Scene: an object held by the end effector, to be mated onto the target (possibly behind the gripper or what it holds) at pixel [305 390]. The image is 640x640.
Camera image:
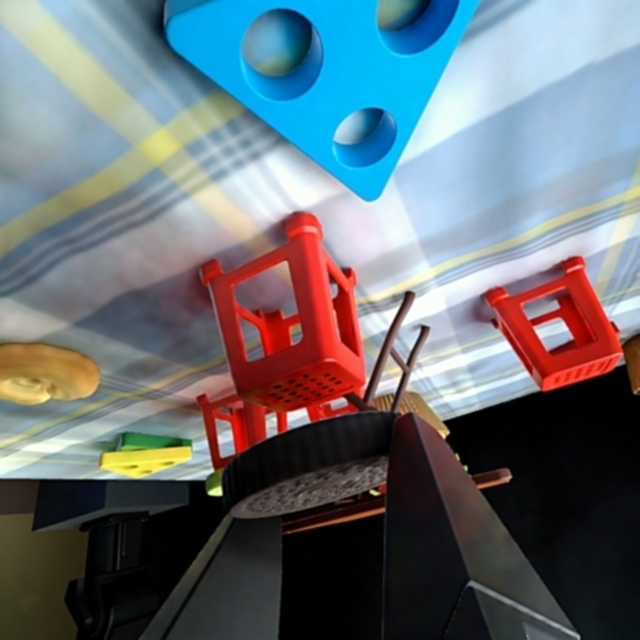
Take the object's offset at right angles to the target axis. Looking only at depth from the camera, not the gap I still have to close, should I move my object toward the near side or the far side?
Toward the far side.
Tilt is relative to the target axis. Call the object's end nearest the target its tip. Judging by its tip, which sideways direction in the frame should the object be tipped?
Right
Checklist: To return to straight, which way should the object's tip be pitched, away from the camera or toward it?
The tip should be pitched 4° toward the camera.
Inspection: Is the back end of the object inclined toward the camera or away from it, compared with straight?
The back end is inclined 4° toward the camera.
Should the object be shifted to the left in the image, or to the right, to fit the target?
It should be shifted to the left.
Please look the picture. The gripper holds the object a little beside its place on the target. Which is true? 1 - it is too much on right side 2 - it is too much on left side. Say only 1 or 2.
1
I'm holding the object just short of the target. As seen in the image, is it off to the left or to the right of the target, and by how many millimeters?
To the right, 1 mm
